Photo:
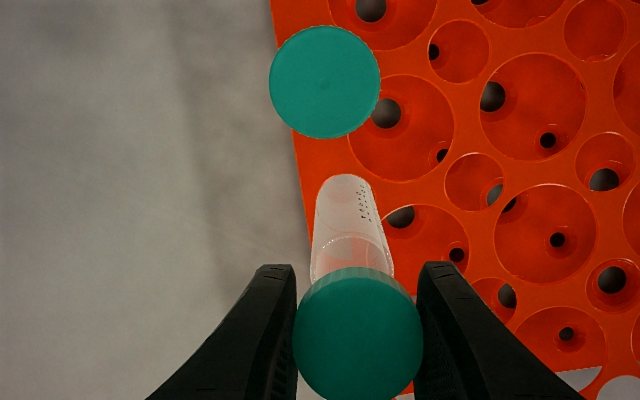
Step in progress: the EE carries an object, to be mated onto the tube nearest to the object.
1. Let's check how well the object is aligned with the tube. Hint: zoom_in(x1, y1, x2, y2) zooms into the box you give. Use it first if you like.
zoom_in(250, 150, 500, 400)
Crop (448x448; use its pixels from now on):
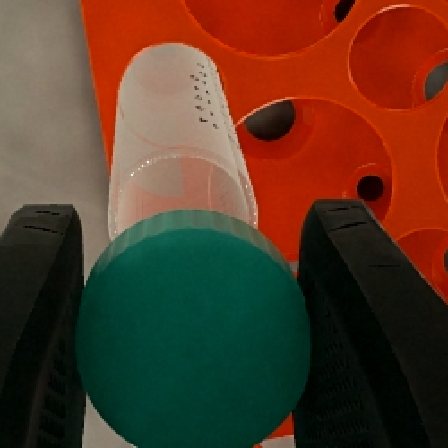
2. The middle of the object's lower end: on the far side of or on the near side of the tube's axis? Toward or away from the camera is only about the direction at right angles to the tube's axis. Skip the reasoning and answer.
Far side
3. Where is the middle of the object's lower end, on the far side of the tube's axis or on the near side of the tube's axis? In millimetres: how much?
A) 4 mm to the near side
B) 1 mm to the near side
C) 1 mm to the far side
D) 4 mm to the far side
D
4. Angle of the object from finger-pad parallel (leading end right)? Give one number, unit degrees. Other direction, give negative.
0
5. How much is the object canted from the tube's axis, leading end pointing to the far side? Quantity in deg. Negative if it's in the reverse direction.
9
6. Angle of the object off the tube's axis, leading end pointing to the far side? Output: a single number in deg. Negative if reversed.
9
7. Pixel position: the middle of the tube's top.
(182, 219)
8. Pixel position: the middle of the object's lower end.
(191, 319)
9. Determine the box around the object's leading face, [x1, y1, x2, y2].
[79, 207, 304, 429]
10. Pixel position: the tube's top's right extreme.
(259, 211)
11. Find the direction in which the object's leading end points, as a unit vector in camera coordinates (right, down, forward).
[0.03, -0.06, 1.00]
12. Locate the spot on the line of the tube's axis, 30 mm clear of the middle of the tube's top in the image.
(194, 325)
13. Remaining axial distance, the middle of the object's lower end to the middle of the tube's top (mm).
19 mm
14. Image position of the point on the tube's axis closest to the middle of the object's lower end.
(189, 282)
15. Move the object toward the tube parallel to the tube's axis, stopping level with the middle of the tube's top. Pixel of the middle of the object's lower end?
(184, 252)
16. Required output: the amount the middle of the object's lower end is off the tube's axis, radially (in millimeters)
4 mm
